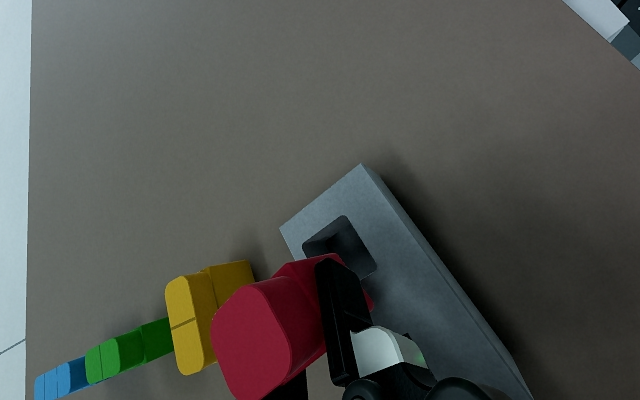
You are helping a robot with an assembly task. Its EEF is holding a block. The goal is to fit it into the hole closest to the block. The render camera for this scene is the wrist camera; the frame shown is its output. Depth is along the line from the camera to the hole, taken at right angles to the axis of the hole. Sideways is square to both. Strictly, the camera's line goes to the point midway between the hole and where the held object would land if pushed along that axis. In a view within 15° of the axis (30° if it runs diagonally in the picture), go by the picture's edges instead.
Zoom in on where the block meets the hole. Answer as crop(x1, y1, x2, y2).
crop(160, 120, 440, 400)
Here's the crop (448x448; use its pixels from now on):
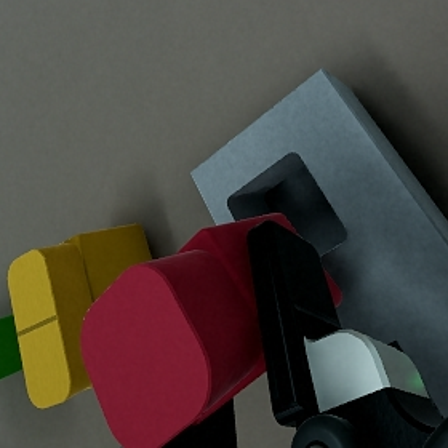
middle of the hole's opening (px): (282,217)
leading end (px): (275,281)
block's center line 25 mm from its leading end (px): (230,306)
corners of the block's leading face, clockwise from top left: (215,268), (279,208), (347,298), (270,358)
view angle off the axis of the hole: 25 deg
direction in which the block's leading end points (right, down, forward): [0.47, 0.12, 0.87]
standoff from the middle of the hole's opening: 11 mm
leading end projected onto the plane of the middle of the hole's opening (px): (289,273)
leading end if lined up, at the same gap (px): (268,221)
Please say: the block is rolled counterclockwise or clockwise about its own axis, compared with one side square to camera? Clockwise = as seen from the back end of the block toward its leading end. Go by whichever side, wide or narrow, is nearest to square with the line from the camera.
counterclockwise
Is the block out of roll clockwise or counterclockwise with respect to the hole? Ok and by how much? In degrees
counterclockwise, 8 deg
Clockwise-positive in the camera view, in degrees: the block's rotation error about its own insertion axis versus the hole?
-8°
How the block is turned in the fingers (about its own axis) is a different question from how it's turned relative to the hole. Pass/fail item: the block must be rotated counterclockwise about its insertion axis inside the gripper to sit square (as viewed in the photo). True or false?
False
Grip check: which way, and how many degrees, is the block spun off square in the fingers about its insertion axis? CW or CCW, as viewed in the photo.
CCW 9°
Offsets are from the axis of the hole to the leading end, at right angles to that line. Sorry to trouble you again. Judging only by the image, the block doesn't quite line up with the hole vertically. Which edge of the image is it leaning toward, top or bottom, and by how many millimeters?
Bottom, 17 mm
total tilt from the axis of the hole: 1 deg
